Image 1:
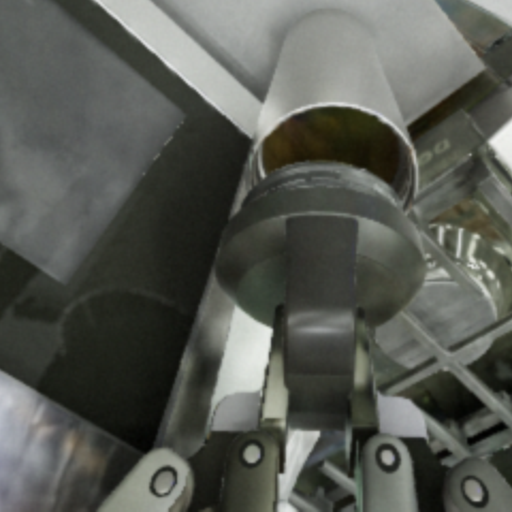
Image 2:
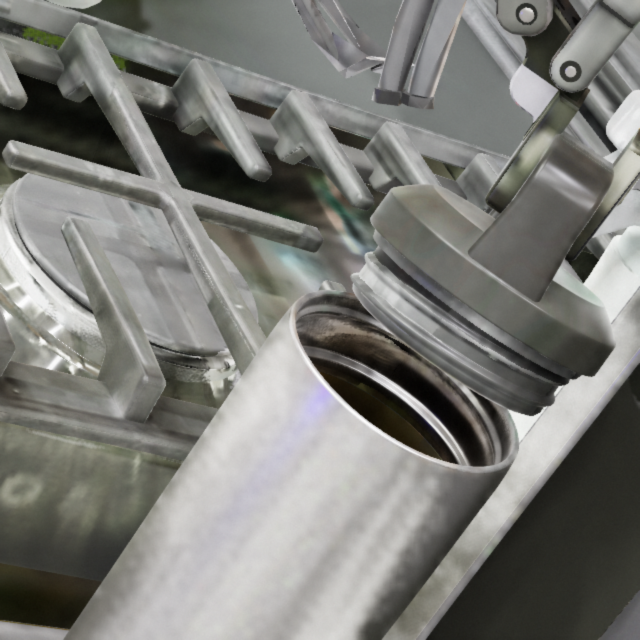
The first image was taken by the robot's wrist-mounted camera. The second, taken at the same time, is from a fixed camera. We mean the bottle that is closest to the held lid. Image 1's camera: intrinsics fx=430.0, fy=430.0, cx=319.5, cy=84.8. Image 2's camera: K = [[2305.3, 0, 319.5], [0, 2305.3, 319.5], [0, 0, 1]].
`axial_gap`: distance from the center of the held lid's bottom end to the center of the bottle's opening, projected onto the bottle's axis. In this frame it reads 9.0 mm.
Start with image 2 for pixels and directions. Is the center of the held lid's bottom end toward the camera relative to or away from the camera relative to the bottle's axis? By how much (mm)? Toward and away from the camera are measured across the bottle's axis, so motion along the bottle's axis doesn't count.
away, 8.1 mm
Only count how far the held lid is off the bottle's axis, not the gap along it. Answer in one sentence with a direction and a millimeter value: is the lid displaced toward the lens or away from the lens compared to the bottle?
It is displaced 8.1 mm away from the lens.
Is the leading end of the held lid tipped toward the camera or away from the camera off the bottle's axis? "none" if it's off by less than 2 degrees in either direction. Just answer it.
toward
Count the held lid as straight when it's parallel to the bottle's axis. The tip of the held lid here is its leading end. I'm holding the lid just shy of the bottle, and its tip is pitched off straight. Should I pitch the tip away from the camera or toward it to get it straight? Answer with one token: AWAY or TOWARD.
AWAY
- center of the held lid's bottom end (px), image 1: [321, 211]
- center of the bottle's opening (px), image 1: [332, 182]
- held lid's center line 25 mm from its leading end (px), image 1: [320, 267]
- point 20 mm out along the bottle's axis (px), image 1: [333, 212]
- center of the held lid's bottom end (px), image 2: [441, 353]
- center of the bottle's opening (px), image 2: [405, 378]
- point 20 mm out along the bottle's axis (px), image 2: [444, 324]
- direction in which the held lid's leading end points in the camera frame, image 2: [-0.56, 0.81, 0.15]
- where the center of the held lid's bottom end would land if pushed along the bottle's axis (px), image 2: [424, 377]
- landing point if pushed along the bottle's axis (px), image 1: [321, 197]
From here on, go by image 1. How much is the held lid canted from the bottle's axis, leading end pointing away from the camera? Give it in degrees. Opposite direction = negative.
-16
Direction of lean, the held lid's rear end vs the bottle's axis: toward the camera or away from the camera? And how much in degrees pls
away, 16 degrees
